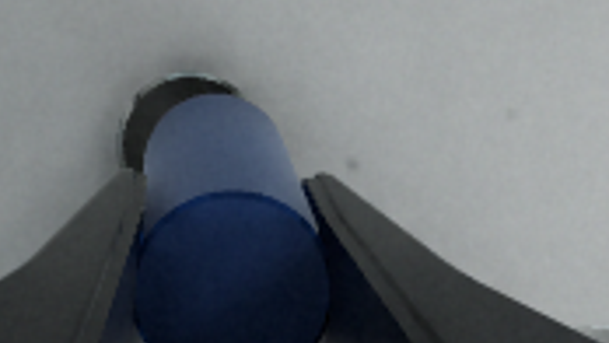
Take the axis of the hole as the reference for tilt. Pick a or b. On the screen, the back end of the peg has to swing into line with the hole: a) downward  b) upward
b
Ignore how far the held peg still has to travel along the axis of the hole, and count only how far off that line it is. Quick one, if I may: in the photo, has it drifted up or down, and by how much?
Down, 1.9 mm
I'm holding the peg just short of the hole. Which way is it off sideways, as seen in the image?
Right.
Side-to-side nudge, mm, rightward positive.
-2.9 mm
